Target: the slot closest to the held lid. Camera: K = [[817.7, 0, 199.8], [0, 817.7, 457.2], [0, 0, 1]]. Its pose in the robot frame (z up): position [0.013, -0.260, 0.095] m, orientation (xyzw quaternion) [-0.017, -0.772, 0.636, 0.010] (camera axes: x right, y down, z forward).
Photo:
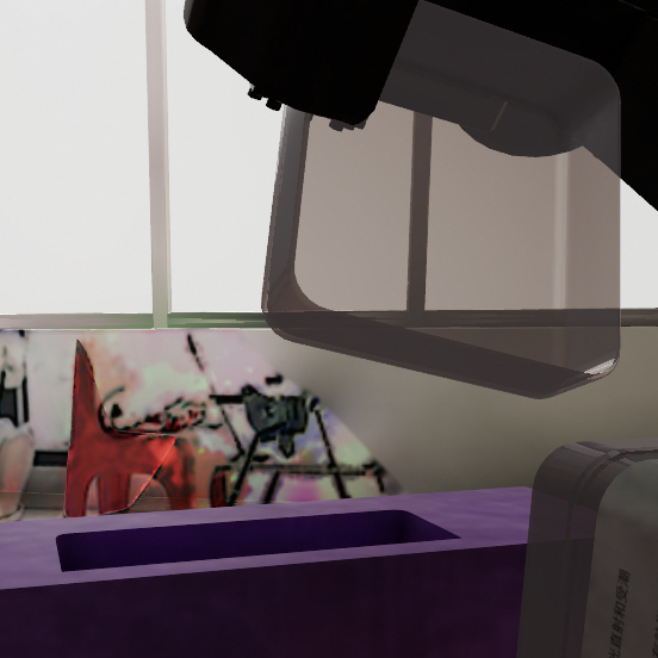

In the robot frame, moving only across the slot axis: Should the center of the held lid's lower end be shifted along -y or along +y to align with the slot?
+y
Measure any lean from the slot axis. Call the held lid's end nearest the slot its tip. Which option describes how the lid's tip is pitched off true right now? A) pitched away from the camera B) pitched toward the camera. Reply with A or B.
B
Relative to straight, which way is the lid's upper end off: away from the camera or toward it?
Its upper end is off away from the camera.
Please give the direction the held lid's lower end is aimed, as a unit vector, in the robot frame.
[0.15, 0.42, -0.90]
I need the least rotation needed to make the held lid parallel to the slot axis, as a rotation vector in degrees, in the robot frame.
[-25, 9, 0]
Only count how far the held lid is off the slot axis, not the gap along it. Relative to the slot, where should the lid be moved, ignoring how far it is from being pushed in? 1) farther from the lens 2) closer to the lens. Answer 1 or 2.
2
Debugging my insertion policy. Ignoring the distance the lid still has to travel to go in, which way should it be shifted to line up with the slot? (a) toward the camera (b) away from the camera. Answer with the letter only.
a
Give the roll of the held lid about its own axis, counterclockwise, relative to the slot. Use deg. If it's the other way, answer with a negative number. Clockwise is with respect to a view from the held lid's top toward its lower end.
0
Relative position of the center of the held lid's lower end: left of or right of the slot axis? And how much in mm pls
34 mm right
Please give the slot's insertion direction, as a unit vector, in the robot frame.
[0.00, 0.00, -1.00]
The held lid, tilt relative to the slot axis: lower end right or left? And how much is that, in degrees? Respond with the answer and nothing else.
3 deg left
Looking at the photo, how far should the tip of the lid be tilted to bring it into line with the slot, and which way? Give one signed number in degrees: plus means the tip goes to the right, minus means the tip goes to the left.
3°
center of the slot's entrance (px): (254, 536)
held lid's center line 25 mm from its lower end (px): (443, 246)
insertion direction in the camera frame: [0.01, 0.98, 0.19]
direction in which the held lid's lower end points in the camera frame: [-0.13, 0.96, -0.25]
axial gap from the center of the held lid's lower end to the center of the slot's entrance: 33 mm
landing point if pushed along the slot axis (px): (428, 526)
